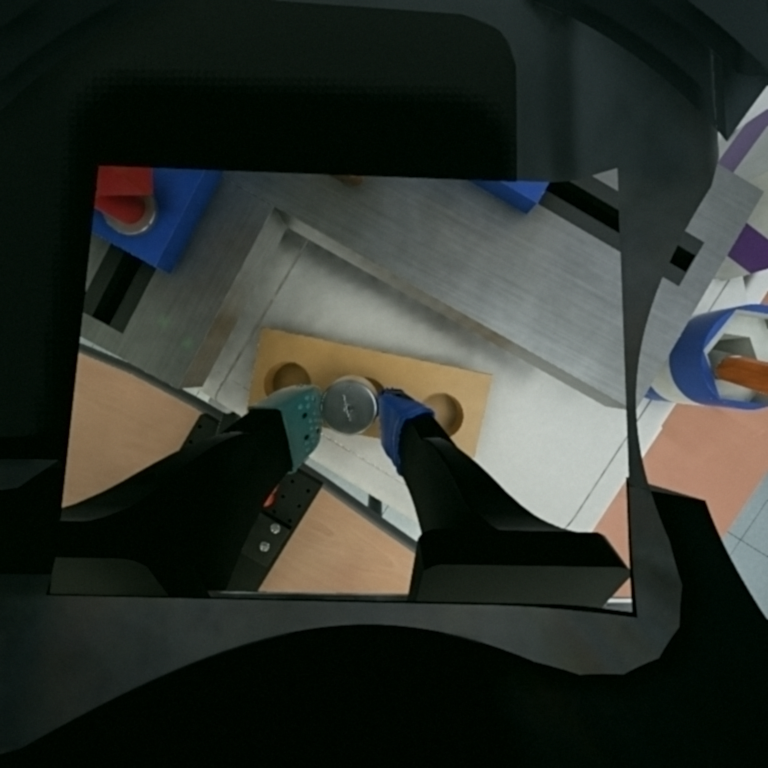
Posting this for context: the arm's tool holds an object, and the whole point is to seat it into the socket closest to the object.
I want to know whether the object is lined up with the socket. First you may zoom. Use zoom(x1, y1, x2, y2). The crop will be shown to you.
zoom(310, 340, 420, 450)
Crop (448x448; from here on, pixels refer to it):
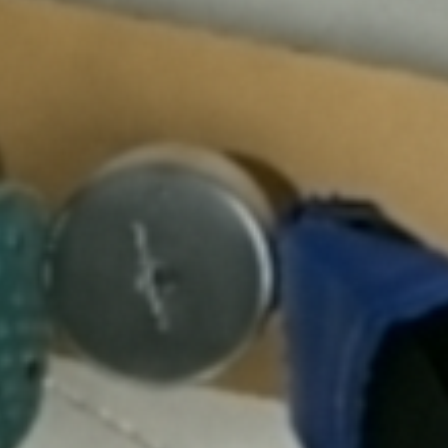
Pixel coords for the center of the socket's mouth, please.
[221, 247]
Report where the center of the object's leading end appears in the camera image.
[173, 247]
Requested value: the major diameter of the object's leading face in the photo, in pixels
212 px
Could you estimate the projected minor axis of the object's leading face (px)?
205 px
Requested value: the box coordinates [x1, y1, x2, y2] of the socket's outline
[124, 150, 317, 342]
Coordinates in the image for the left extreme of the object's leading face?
[67, 247]
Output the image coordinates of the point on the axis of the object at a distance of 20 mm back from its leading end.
[151, 291]
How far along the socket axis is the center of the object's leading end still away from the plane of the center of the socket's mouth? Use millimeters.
Hard to tell when looking along the axis: about 17 to 32 mm. A look from the side would help.
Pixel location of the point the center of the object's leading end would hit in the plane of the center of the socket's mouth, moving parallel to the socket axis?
[187, 233]
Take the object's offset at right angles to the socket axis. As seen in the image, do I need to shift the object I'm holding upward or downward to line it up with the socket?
downward
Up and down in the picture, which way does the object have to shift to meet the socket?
Down
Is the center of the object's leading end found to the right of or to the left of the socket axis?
Left
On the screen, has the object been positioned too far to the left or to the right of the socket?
It has been positioned too far to the left.
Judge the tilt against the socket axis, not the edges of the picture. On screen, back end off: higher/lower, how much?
Lower, 6.5°
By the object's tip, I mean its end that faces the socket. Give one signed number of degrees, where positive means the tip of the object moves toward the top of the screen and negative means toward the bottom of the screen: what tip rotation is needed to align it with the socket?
-6.5
